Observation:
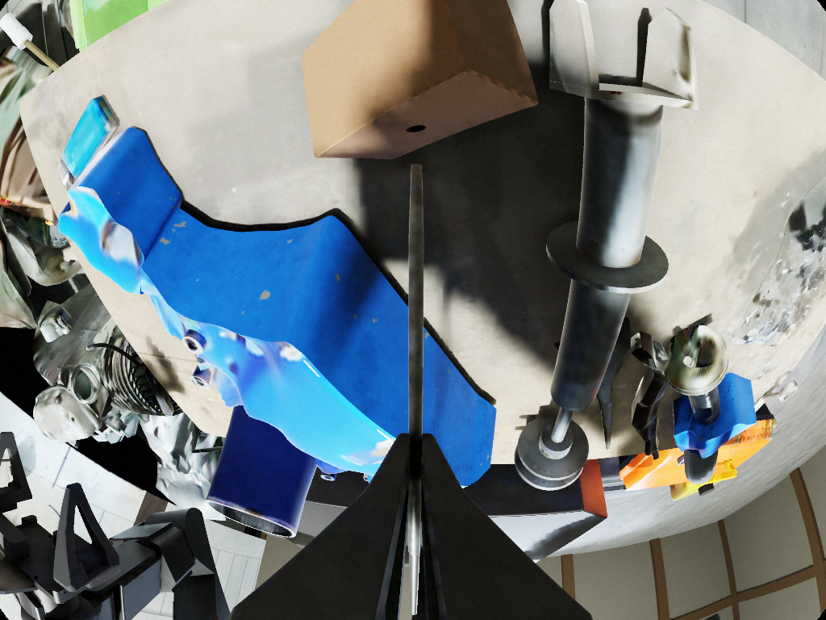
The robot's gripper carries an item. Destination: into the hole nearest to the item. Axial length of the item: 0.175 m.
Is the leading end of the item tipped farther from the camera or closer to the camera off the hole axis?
farther

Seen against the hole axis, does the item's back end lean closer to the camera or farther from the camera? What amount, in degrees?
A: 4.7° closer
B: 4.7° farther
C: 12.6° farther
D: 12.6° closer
A

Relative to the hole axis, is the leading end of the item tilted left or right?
right
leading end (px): x=416, y=165
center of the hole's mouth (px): x=416, y=128
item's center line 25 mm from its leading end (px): x=416, y=251
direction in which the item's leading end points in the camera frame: [0.00, -0.99, -0.11]
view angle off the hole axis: 71.4°
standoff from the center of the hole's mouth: 11.2 mm
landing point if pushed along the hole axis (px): x=409, y=129
